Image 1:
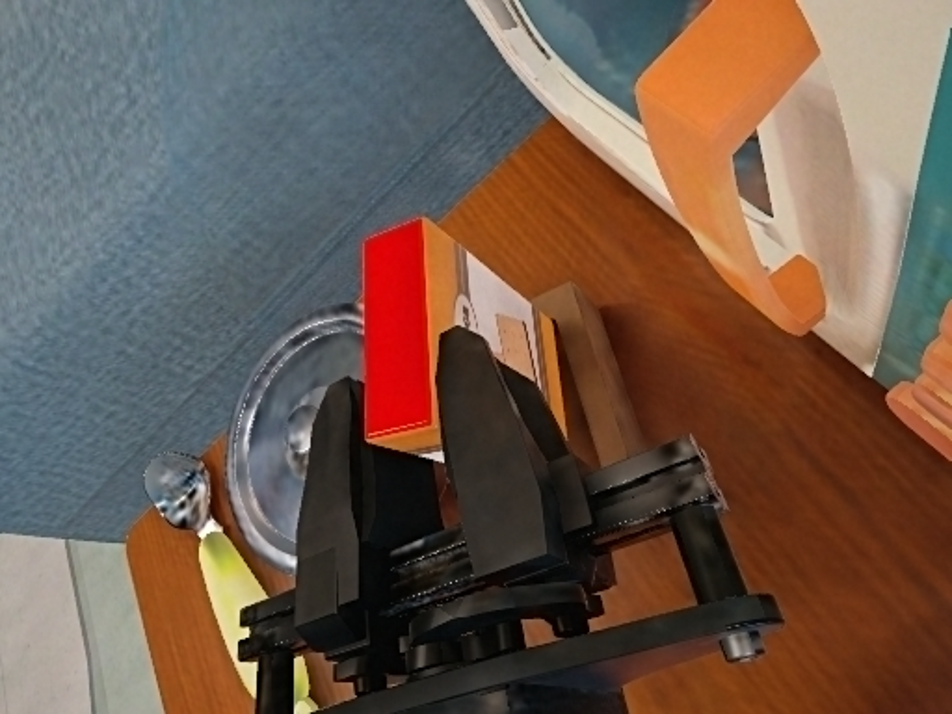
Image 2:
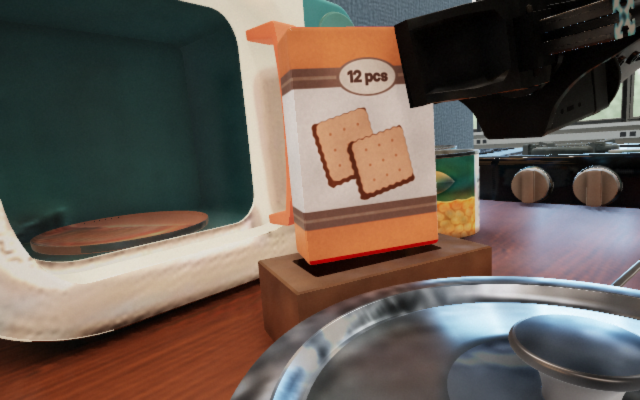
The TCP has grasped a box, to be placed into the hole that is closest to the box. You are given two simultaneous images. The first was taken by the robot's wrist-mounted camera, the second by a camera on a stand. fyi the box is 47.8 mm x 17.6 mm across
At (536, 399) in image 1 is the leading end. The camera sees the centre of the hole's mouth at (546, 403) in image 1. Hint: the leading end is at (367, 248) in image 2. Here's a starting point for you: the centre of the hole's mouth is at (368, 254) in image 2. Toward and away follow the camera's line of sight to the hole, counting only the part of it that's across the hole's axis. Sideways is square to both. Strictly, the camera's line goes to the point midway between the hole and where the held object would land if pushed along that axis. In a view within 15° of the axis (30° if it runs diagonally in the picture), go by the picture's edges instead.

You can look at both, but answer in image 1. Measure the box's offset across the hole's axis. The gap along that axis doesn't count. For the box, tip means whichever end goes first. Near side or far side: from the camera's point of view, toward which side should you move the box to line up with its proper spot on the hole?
Near side
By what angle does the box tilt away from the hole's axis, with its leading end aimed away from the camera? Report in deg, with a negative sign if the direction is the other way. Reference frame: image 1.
-1
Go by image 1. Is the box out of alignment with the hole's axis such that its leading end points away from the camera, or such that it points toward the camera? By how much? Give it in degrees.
1 degree toward
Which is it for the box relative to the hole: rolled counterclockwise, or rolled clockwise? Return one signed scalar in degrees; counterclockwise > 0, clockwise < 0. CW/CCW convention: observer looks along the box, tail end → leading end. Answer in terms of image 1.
-9
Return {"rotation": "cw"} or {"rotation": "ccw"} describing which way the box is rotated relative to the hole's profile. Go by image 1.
{"rotation": "cw"}
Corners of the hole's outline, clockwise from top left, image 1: (497, 342), (555, 317), (603, 473), (537, 495)
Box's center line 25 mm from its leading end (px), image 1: (499, 379)
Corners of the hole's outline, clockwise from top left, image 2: (291, 260), (406, 237), (443, 248), (316, 277)
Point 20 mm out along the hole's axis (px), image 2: (365, 200)
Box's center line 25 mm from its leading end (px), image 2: (362, 178)
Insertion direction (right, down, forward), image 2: [0.07, 0.99, 0.15]
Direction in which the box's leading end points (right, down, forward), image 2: [0.08, 0.98, 0.16]
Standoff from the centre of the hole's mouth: 2.8 mm
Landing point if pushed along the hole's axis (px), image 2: (367, 256)
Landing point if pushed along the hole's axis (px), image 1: (540, 401)
